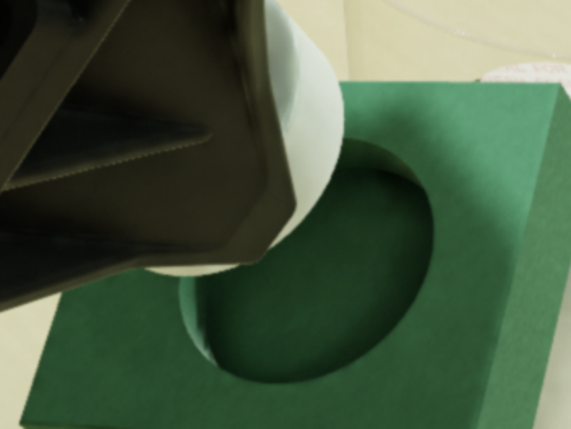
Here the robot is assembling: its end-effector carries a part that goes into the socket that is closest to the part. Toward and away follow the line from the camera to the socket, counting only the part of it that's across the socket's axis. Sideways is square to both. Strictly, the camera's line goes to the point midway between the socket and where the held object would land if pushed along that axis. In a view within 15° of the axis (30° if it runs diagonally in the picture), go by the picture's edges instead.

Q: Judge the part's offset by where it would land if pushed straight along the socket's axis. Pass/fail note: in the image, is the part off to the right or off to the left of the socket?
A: Off to the right
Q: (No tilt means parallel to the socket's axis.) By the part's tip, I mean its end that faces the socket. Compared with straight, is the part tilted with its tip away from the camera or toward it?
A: It's tilted with its tip away from the camera.
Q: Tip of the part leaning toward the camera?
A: No
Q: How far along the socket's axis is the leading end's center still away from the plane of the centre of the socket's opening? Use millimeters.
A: 36 mm
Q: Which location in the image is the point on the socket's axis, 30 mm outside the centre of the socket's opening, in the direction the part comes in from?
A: (227, 168)
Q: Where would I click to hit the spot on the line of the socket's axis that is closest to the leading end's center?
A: (211, 149)
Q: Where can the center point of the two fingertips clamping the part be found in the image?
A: (205, 123)
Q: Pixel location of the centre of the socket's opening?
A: (304, 257)
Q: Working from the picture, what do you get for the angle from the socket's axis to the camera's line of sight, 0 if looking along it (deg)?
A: 38
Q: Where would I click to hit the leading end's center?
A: (213, 145)
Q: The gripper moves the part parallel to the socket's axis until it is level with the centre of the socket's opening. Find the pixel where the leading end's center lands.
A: (306, 254)
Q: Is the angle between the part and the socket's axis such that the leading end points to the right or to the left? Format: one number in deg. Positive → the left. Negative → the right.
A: -2
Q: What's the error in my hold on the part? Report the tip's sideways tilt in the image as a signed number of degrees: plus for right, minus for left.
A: 2°
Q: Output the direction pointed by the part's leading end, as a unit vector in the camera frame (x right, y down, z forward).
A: [0.37, 0.42, 0.83]
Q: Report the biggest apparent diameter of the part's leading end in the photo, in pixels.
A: 286
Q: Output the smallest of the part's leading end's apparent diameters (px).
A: 226
